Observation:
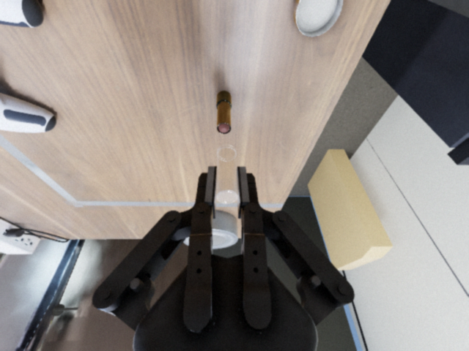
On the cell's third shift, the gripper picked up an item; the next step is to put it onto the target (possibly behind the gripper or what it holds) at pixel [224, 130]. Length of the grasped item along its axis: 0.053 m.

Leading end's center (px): (226, 152)
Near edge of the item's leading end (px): (226, 144)
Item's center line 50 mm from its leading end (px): (227, 195)
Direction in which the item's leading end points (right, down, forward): [-0.03, -0.74, 0.67]
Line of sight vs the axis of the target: 40°
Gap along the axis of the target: 31.3 mm
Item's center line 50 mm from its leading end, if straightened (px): (227, 197)
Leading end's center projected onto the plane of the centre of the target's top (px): (226, 130)

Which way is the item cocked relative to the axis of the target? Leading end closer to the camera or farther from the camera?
Farther

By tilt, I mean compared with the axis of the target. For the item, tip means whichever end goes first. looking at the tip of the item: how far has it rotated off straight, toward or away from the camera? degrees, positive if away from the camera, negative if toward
+4°

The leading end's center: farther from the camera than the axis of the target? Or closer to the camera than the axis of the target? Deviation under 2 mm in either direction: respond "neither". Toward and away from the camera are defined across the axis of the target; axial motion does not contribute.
neither

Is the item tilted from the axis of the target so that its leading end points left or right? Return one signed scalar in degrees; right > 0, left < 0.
0
